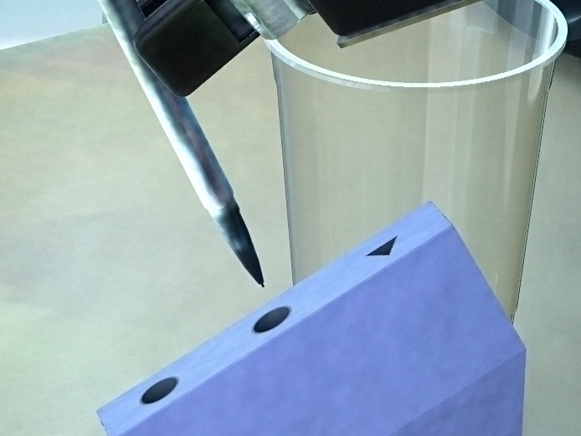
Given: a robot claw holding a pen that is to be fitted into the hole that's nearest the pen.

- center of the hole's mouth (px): (271, 319)
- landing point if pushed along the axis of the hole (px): (282, 317)
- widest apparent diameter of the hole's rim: 41 px
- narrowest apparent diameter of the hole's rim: 16 px
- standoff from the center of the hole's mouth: 10.5 mm
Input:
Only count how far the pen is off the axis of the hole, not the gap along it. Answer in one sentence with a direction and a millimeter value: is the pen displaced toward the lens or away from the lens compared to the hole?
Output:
It is displaced 3.0 mm toward the lens.
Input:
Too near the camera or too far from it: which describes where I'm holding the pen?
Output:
Too near the camera.
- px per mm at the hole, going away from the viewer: 1.4
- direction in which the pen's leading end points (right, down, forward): [0.40, 0.76, 0.52]
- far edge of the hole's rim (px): (267, 313)
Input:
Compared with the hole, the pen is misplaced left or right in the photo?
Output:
Right
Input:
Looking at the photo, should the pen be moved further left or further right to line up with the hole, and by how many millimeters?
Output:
Further left, 2.8 mm
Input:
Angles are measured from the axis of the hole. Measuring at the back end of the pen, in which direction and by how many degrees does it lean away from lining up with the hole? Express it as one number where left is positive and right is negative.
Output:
-4°
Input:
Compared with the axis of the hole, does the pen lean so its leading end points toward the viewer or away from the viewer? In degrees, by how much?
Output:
away, 11°
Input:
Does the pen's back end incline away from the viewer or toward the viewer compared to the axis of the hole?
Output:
toward
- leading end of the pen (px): (263, 286)
